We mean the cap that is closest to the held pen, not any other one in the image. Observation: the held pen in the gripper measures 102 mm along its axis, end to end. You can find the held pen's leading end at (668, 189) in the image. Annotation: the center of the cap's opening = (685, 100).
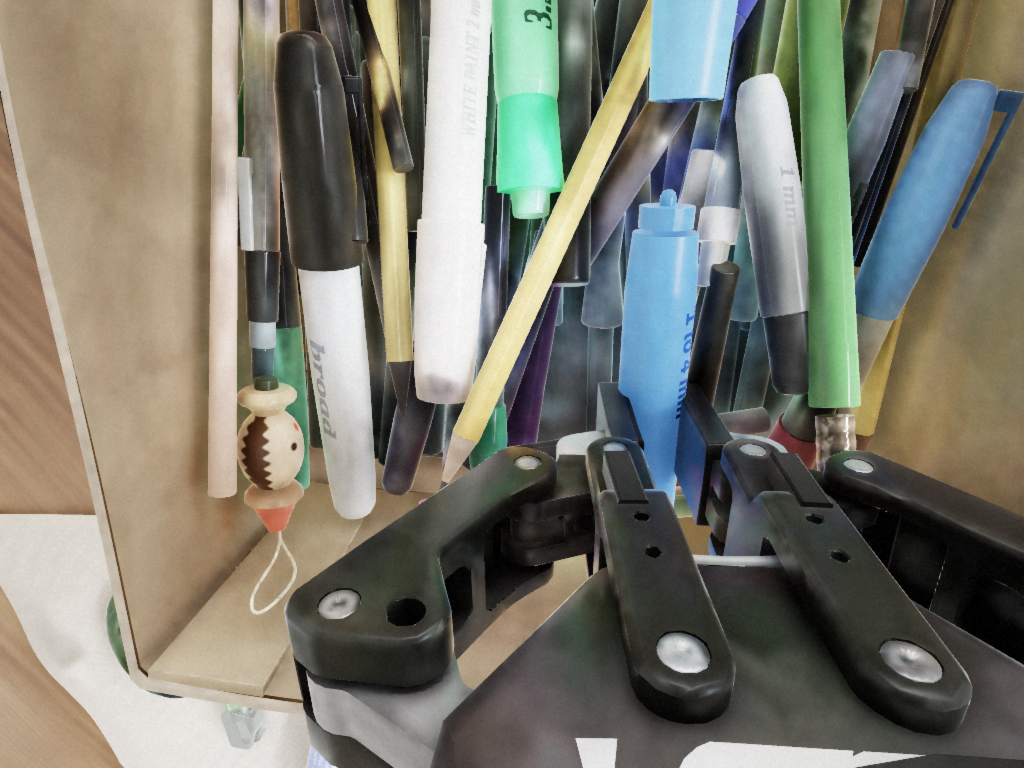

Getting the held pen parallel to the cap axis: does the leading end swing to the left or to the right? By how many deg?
0°
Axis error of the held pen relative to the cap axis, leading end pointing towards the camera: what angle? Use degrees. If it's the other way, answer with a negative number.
+1
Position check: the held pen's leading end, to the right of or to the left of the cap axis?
left
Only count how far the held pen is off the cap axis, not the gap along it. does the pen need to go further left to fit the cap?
no
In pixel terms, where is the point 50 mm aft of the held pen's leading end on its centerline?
(652, 386)
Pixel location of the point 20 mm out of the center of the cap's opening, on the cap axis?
(677, 194)
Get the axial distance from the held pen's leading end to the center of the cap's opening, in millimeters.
18.7 mm
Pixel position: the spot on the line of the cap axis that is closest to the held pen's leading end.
(678, 188)
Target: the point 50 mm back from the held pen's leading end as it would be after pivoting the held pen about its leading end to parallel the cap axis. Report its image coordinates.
(653, 387)
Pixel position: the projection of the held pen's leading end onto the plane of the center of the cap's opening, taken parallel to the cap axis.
(675, 100)
